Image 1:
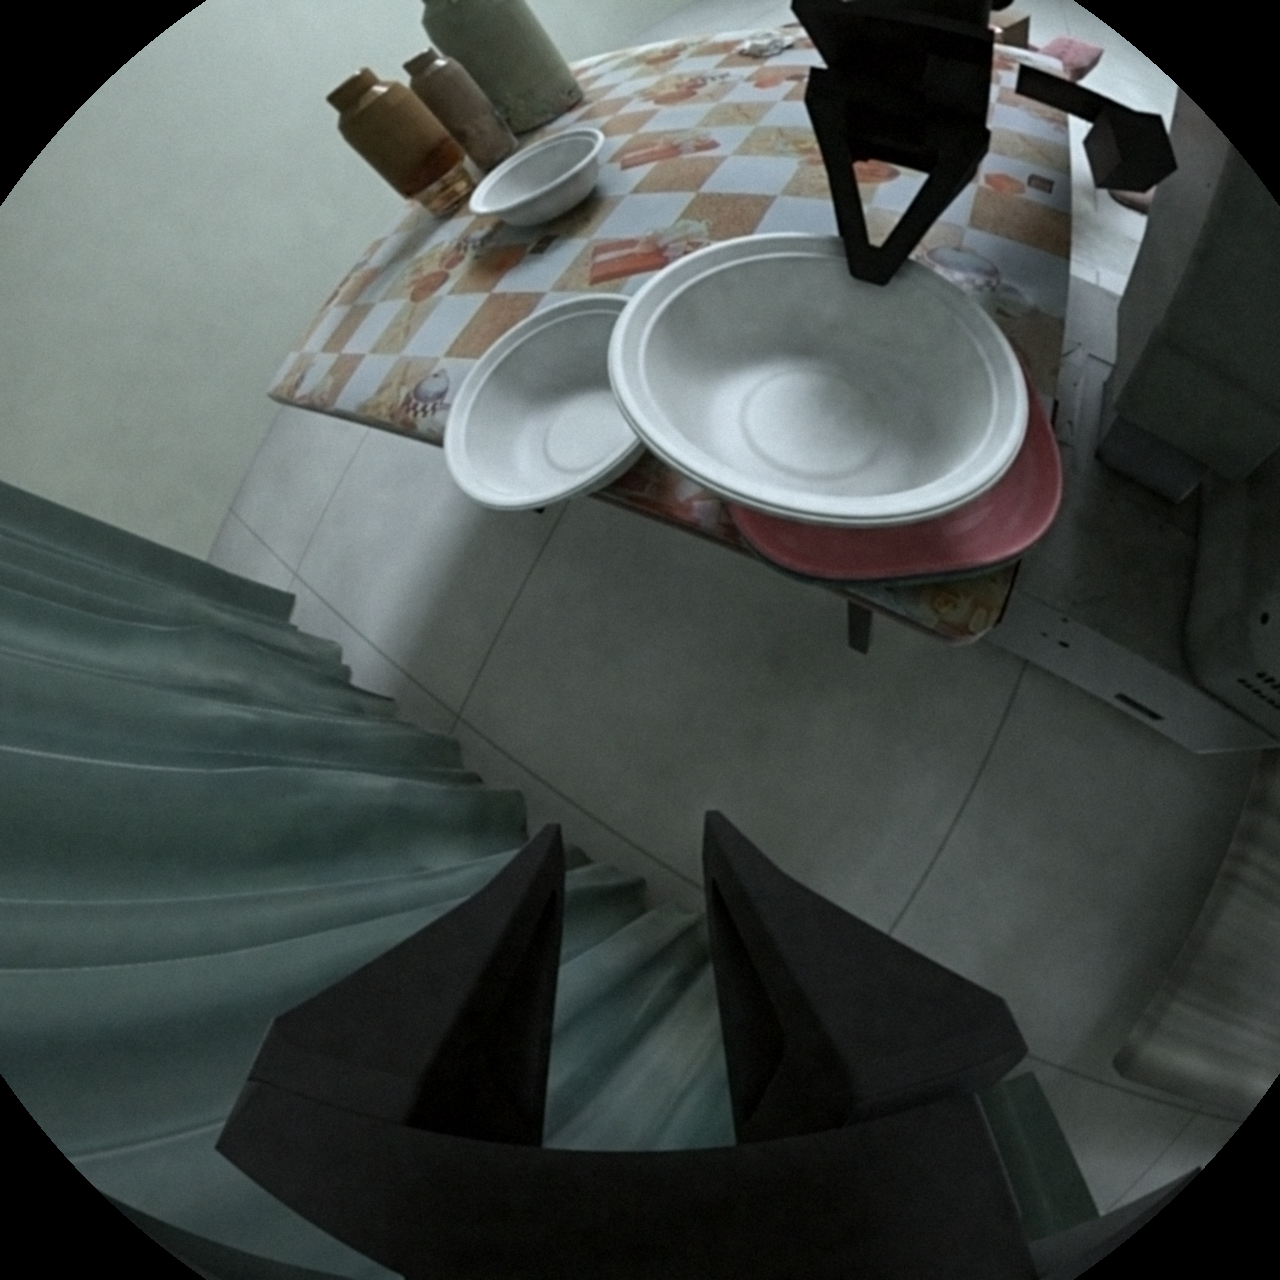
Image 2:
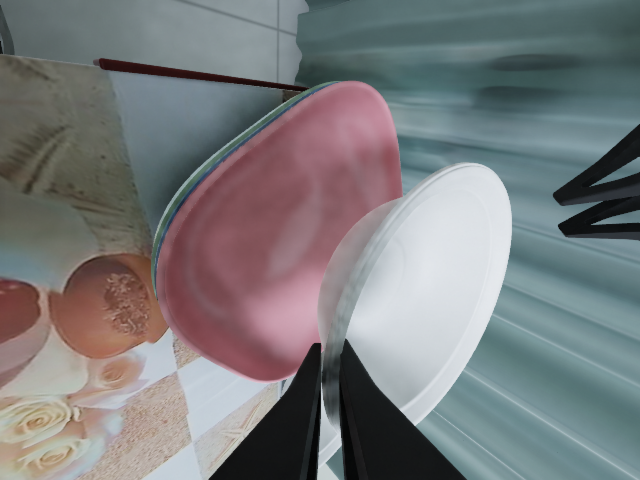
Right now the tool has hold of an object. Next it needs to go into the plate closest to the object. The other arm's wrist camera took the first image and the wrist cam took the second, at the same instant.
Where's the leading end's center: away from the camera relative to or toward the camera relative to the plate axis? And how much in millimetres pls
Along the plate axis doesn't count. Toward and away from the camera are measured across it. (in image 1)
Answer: 16 mm toward
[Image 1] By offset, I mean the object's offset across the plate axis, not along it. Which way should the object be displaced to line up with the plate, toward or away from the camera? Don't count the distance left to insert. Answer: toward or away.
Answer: away
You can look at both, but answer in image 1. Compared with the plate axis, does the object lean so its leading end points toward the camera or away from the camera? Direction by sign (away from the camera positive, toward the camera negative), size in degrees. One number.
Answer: -5
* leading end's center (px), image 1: [815, 419]
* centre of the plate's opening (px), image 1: [883, 408]
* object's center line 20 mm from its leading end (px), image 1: [819, 384]
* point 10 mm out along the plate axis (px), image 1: [883, 393]
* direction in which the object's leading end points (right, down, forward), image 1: [0.19, 0.29, 0.94]
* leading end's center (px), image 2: [373, 278]
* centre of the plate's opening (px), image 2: [327, 253]
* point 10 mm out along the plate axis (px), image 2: [342, 261]
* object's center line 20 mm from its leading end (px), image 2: [401, 293]
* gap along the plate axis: 16 mm
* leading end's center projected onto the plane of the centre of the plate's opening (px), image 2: [352, 267]
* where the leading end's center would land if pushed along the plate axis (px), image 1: [819, 441]
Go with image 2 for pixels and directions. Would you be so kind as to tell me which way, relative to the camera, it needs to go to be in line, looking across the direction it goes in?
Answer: Toward the camera
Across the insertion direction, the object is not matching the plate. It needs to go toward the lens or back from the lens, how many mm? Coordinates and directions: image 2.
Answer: Toward the lens, 32 mm.
